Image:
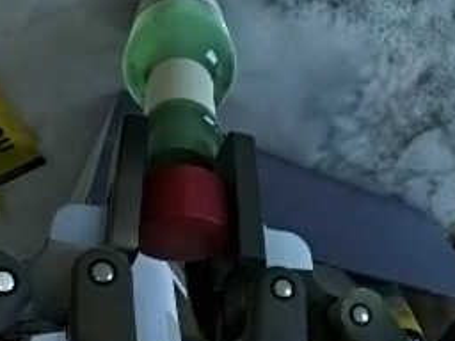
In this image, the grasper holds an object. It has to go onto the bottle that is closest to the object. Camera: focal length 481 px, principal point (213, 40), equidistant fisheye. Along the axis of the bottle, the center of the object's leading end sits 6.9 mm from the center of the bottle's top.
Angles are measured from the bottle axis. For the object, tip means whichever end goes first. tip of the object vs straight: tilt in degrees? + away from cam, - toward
-19°

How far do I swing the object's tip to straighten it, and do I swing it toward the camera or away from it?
19°, away from the camera

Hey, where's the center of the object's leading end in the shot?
(179, 191)

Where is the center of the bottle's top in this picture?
(179, 175)

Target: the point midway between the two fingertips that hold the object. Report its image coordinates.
(182, 144)

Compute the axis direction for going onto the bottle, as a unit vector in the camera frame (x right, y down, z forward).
[-0.07, -0.30, 0.95]

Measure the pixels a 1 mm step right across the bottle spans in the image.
3.8

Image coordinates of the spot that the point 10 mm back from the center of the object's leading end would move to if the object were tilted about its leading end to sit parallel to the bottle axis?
(179, 215)

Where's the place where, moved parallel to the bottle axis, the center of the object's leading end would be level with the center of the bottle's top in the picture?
(178, 177)
